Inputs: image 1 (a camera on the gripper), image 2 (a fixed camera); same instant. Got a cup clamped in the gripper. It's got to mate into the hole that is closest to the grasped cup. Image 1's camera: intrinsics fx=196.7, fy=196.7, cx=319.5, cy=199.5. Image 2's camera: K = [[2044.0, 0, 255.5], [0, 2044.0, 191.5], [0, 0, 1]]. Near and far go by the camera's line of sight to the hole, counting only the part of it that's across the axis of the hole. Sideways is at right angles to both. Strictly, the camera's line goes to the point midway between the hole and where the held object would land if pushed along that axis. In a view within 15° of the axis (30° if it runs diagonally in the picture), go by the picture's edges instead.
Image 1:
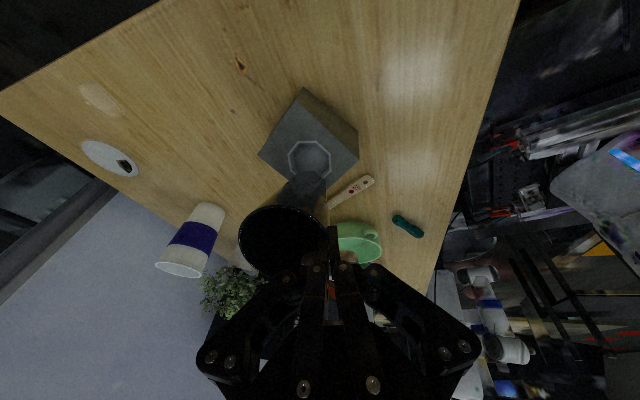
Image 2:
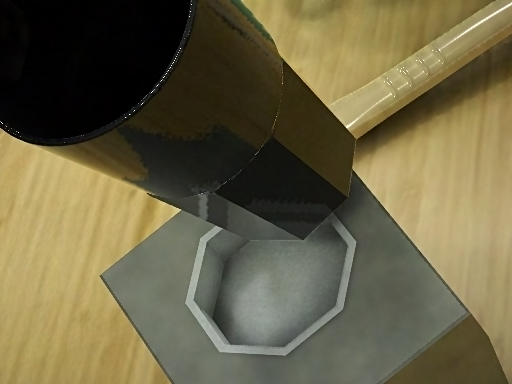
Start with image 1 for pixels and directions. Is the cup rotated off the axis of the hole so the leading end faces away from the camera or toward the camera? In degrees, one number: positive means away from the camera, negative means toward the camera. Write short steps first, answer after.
If it were straight, the cup would be seen about 33° from end-on
It's seen about 24° from end-on
Its back end leans 33 - 24 = 9° toward the camera, so its leading end points away from the camera
Answer: +9
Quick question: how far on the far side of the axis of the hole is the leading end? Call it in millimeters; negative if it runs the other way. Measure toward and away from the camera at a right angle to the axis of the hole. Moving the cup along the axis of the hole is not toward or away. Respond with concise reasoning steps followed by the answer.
Image 1: leading end at (308, 187), hole at (309, 162)
Image 2: leading end at (288, 171), hole at (269, 272)
Let g be the gap along the axis, d the offset away from image 1's camera, and s the offset to the right in image 1
s ≈ 13.4 mm
In image 1 it looks 31.4 mm out along the axis: 0.44 g + 0.9 d - 0.05 s = 31.4
In image 2 it looks 21.3 mm out along the axis: 0.57 g + 0.17 d + 0.81 s = 21.3
Solving: g = 9.0 mm, d = 31.2 mm
Answer: +31.2
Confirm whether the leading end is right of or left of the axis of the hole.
Right
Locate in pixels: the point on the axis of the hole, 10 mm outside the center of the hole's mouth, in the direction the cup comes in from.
(307, 165)
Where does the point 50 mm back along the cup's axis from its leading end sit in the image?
(301, 203)
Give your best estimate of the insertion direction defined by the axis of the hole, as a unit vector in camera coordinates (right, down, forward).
[0.16, -0.55, 0.82]
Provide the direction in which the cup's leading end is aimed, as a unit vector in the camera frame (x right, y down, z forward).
[0.11, -0.43, 0.90]
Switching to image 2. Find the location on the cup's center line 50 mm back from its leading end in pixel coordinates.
(216, 119)
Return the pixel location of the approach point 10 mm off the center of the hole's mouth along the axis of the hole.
(258, 260)
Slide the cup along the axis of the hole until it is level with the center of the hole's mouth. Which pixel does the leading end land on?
(298, 183)
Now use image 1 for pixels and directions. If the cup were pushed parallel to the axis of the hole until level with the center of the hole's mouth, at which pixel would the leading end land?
(309, 184)
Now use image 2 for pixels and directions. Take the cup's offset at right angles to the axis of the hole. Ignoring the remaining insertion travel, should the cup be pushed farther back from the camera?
No.
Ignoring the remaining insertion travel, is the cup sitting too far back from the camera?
Yes.
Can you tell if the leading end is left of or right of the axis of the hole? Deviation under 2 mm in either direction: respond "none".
Right
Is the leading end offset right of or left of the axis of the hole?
Right
